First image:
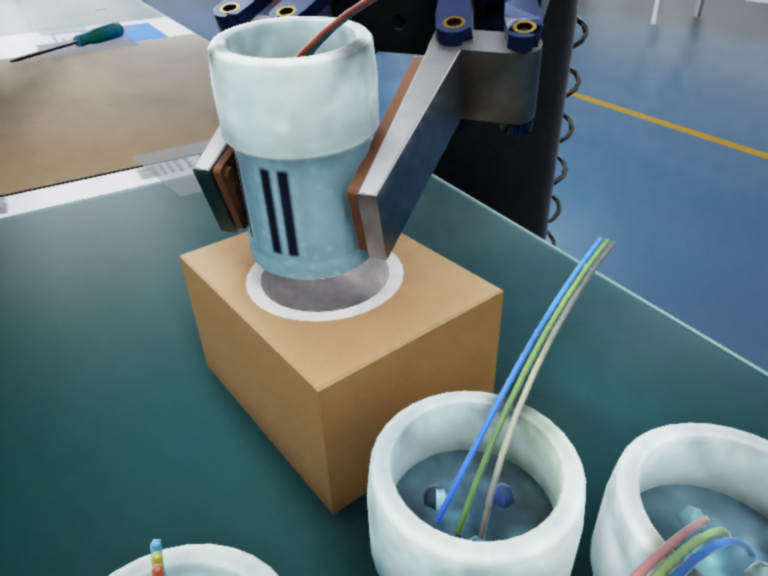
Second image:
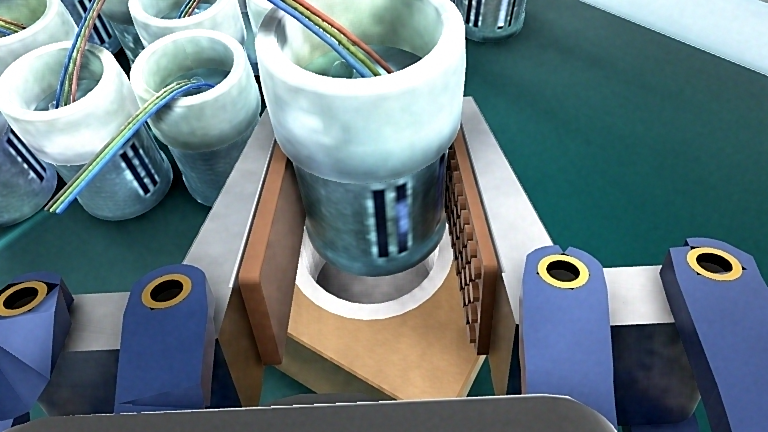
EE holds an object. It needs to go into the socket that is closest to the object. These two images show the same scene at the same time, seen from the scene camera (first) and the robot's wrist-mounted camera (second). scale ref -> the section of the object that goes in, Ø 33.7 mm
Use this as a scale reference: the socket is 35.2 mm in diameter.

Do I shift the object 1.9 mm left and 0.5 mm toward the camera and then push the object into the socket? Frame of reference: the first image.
No. That move goes the wrong way. Swing the object's upper end 4 degrees away from the camera, pivoting on its bottom. Shift the object 1.9 mm right and 0.5 mm toward the camera. Then slide it straight in.
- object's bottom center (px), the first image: (315, 242)
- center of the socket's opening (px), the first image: (325, 273)
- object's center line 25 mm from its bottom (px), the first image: (304, 155)
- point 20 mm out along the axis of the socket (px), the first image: (318, 207)
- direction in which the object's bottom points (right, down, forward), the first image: [0.03, 0.78, 0.62]
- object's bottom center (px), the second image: (376, 218)
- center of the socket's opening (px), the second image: (370, 241)
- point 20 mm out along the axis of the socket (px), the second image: (366, 194)
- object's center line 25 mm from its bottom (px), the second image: (369, 143)
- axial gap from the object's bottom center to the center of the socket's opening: 9.8 mm
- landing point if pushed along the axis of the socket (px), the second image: (377, 239)
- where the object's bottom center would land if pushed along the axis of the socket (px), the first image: (318, 273)
